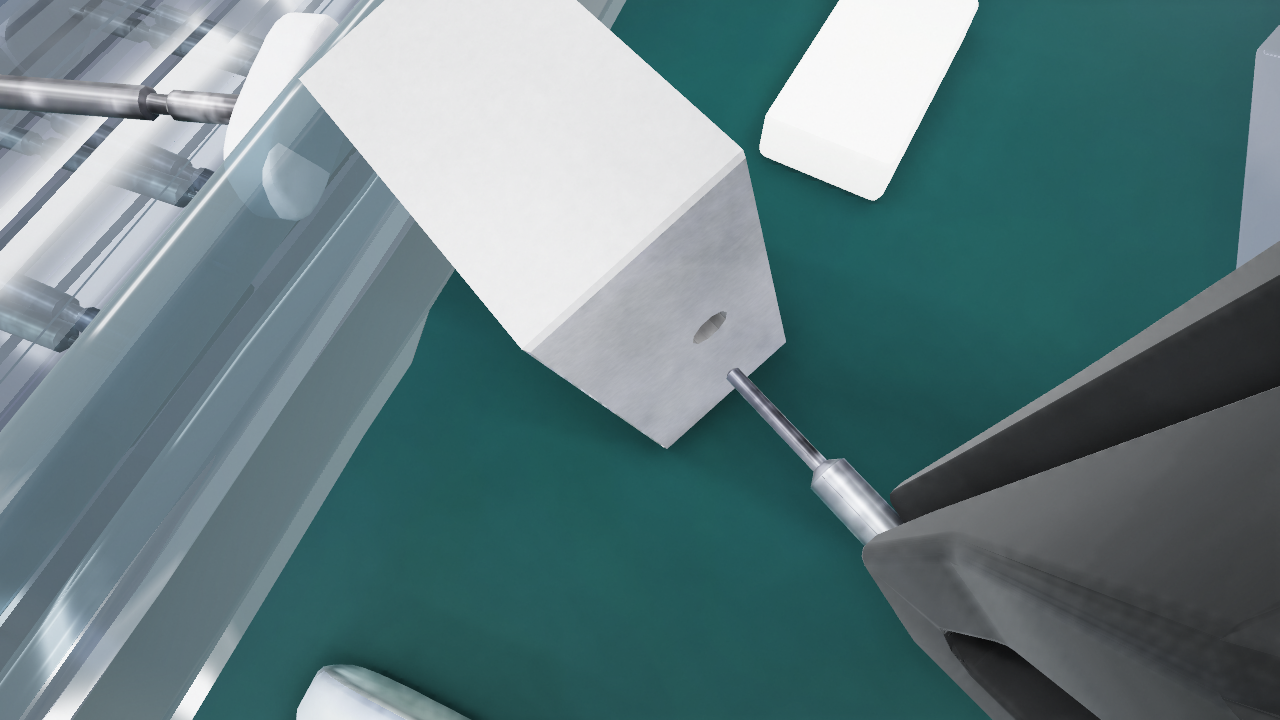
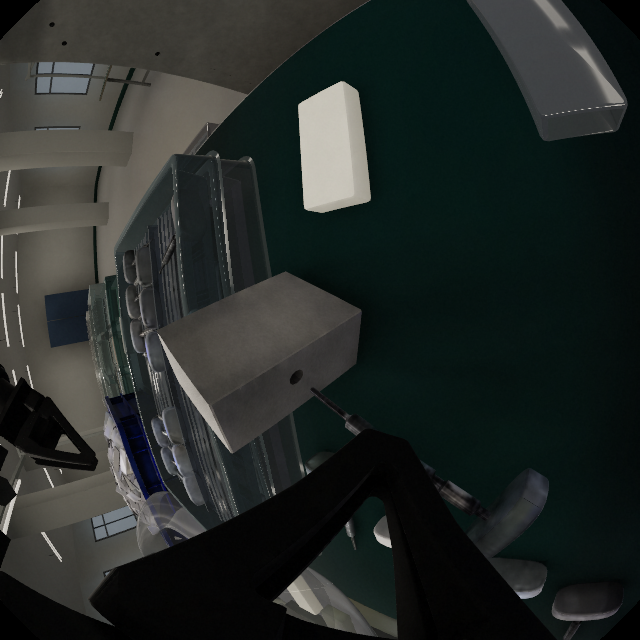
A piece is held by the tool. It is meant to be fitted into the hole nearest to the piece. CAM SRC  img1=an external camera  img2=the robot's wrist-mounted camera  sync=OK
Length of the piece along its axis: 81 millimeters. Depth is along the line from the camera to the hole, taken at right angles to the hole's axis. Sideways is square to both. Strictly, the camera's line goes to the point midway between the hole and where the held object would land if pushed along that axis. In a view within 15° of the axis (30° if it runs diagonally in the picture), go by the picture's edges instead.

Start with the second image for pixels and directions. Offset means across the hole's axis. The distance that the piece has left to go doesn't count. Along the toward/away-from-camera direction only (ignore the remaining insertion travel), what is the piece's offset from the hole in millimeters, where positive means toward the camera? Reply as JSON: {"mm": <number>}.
{"mm": -2.4}
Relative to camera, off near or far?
Far
